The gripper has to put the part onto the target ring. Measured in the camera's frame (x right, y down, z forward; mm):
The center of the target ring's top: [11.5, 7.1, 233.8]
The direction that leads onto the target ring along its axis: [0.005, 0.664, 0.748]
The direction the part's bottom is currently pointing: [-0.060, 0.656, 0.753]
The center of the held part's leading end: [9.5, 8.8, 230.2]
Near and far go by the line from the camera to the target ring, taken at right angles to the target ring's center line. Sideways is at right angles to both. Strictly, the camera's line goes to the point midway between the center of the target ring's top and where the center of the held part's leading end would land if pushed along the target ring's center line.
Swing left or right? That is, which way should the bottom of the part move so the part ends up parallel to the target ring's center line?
right
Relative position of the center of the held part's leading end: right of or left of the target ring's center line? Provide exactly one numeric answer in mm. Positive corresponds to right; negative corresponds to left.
-2
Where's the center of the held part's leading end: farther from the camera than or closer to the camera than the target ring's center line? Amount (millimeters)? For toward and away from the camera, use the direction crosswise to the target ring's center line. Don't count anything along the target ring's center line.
closer, 4 mm
